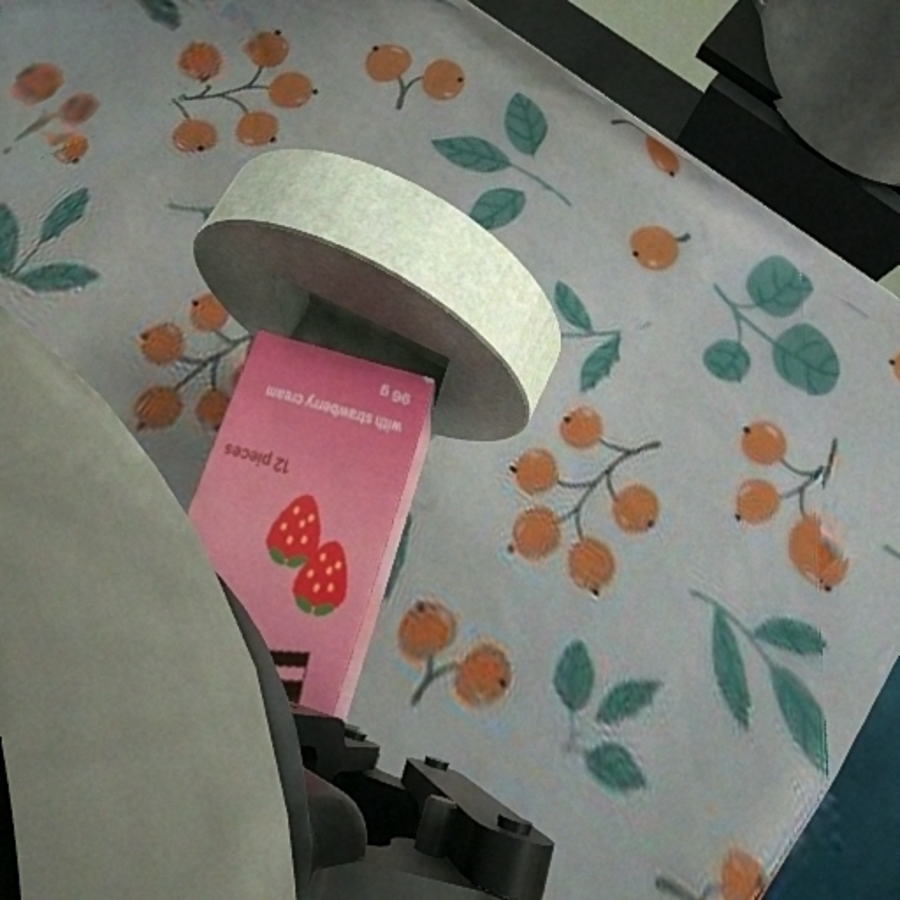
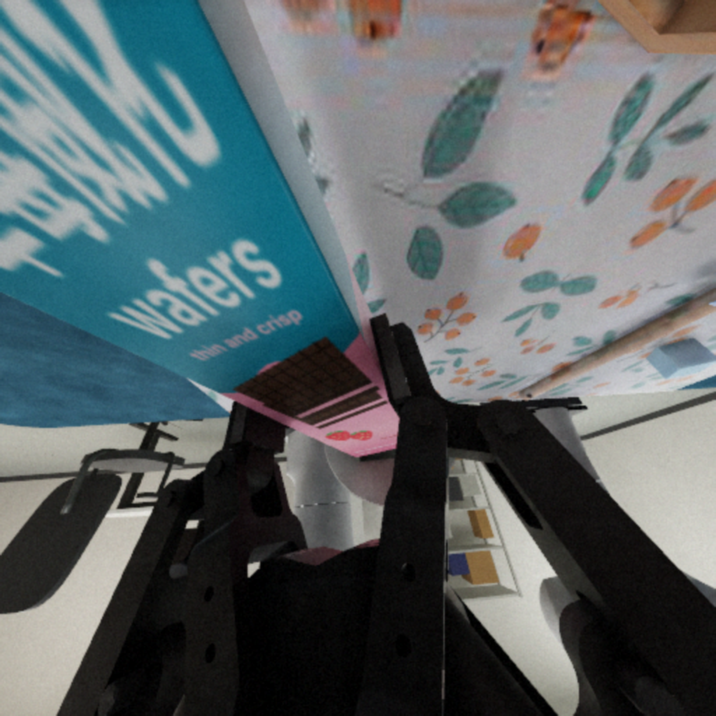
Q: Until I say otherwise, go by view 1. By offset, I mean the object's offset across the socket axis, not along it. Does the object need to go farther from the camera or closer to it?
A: Closer to the camera, by 2.5 mm.
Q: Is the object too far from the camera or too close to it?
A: Too far from the camera, by 2.5 mm.
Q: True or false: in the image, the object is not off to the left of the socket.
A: True
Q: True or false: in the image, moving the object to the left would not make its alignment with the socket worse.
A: True
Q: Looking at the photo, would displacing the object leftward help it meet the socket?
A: Yes
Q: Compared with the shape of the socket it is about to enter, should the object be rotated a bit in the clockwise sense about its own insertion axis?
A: Yes
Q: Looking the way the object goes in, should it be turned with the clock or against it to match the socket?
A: With it
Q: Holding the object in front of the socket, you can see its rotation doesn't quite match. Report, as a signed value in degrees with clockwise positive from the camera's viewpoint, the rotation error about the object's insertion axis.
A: -5 degrees
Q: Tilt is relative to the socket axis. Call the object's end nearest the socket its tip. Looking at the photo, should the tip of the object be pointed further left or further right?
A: It should be pointed further right.
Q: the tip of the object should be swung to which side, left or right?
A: right
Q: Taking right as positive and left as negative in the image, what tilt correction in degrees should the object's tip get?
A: 9°
